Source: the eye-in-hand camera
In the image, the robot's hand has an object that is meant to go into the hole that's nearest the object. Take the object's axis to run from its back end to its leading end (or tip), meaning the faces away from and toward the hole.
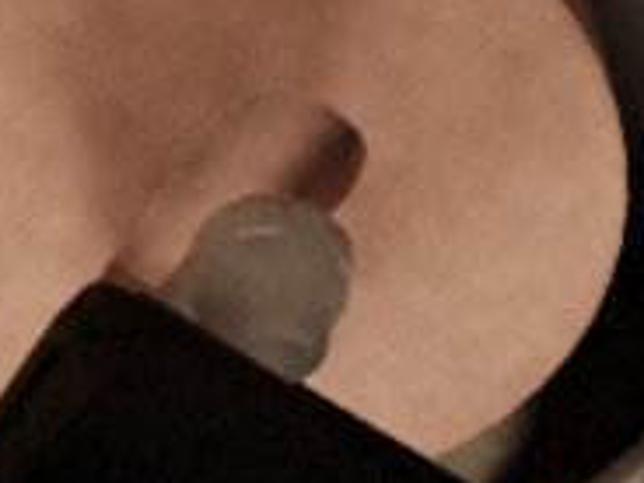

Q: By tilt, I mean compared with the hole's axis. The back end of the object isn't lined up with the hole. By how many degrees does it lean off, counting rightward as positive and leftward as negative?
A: +7°

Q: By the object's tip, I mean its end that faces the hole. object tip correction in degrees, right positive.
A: 7

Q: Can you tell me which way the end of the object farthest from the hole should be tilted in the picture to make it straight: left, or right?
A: Left

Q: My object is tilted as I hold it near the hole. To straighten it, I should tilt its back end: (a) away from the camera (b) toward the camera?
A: b

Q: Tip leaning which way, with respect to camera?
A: Toward the camera.
